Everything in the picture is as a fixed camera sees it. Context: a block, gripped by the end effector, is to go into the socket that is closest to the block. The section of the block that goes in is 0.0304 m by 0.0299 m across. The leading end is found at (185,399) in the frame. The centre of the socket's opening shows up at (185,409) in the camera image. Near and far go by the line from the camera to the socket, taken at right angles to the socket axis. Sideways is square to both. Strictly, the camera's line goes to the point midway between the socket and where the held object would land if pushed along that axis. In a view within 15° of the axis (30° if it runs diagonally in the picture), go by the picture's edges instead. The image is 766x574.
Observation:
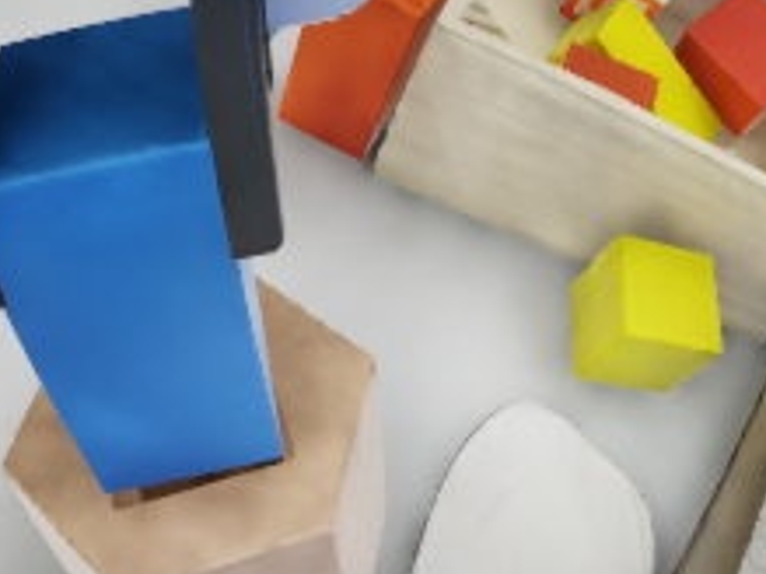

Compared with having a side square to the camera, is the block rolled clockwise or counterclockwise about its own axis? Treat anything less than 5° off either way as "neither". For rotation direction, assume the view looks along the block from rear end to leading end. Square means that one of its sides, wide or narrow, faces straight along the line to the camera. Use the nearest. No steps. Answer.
Clockwise

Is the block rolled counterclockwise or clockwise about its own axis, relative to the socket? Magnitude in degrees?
Clockwise, 7°

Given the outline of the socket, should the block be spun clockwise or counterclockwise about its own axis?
Counterclockwise

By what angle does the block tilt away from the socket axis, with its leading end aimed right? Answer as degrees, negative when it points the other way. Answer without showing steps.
+2

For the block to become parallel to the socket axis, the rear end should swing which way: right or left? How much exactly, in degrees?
Right, 2°

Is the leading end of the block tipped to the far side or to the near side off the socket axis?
Far side

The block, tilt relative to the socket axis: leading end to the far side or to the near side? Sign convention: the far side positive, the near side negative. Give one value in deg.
+3
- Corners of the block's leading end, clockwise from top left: (101,344), (262,312), (285,459), (104,497)
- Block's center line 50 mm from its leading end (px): (106,149)
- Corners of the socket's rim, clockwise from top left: (90,363), (254,319), (297,458), (112,513)
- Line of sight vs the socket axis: 41°
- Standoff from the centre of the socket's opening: 0.26 cm
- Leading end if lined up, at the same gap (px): (182,398)
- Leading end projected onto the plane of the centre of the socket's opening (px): (188,409)
